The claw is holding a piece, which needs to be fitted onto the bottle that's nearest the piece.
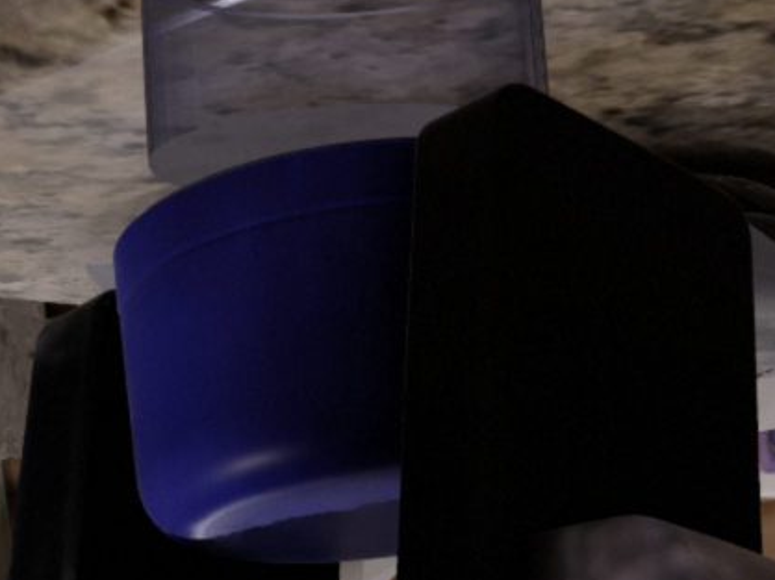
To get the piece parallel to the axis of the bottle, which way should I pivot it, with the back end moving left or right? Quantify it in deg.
4° left
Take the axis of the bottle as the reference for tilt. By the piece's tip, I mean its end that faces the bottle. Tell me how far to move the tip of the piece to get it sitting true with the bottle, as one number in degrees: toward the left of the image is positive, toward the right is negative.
-4°
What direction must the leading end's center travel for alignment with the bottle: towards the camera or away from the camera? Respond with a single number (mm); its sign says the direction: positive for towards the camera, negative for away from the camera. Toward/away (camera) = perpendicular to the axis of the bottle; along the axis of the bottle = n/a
0
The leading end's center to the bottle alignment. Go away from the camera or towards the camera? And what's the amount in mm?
0 mm
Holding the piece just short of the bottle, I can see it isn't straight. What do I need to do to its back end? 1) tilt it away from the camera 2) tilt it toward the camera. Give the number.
1
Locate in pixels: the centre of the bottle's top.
[351, 156]
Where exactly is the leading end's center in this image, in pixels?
[358, 229]
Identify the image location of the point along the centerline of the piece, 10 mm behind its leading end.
[378, 381]
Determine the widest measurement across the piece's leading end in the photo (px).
492
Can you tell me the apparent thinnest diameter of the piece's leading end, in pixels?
170
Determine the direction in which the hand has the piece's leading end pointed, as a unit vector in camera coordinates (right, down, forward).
[-0.13, -0.92, 0.37]
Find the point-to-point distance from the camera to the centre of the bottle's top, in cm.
14.6 cm
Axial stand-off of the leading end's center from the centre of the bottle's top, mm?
5 mm
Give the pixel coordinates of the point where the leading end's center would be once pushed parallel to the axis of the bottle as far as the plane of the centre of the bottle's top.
[354, 154]
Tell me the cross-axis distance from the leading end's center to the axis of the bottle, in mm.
1
